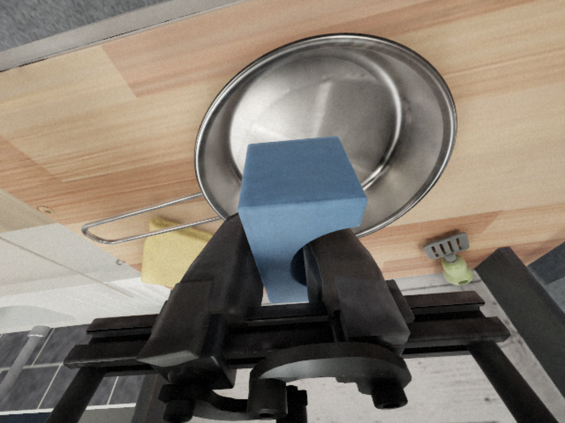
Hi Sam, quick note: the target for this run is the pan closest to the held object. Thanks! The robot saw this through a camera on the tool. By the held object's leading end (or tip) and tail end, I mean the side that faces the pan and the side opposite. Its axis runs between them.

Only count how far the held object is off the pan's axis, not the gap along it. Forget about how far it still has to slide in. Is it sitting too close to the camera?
No

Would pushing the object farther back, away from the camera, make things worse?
Yes

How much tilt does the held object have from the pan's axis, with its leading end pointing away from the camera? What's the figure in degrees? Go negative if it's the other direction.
2

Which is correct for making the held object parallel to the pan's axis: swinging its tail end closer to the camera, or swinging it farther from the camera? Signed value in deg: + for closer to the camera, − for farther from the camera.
-2

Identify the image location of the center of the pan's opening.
(321, 186)

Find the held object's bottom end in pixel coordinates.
(295, 205)

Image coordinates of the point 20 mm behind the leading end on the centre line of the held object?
(300, 244)

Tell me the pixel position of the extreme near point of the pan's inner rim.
(305, 50)

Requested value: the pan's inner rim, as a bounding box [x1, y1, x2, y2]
[202, 47, 447, 245]

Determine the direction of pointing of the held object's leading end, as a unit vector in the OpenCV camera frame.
[-0.03, -0.73, 0.69]

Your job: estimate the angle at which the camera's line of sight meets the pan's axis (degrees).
44

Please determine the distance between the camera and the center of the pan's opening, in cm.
8.9 cm

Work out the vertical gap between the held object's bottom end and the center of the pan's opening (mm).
4.1

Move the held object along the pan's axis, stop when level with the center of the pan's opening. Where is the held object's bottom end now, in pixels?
(295, 198)

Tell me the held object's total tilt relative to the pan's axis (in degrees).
2
